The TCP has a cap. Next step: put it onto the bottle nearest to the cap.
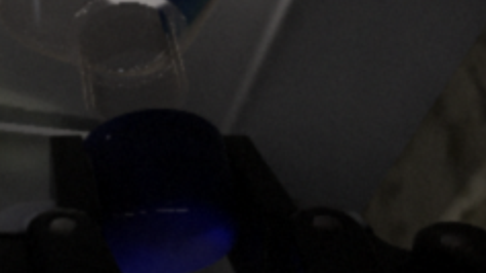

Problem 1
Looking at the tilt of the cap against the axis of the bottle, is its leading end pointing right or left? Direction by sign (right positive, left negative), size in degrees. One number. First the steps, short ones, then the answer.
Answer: Leading end at (150, 152)
20 mm back along its center line: (162, 238)
If it were straight, that would be at (165, 226)
The difference has a component of 4.6 px left
At about 5.18 px/mm, that's 4.6 / 5.18 = 0.9 mm
Its back end leans asin(0.9 / 20) = 3° that way, so its leading end points right
Final answer: 3

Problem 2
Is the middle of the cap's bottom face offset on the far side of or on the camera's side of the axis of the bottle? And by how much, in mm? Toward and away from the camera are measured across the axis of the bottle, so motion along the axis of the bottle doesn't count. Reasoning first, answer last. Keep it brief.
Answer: Leading end at (150, 152), bottle at (135, 92)
Gap along the axis ≈ 22.6 mm
Pushed straight on, it lands at (137, 85)
Its miss has a component of 6.2 px towards the camera
Scale that way ≈ 3.2 px/mm
Offset = 6.2 / 3.2 = 1.9 mm
Final answer: camera's side, 1.9 mm

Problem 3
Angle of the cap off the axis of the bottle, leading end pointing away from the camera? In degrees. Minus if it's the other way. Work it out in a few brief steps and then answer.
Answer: If it were straight, the cap would be seen about 45° from end-on
It's seen about 56° from end-on
Its back end leans 56 - 45 = 11° away from the camera, so its leading end points towards the camera
Final answer: -11

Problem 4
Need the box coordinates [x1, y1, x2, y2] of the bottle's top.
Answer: [82, 49, 188, 131]

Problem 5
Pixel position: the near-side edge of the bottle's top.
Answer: (127, 50)

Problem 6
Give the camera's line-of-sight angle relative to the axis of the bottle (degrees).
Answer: 41°

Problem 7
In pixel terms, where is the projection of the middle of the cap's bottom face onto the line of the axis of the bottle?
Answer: (148, 159)
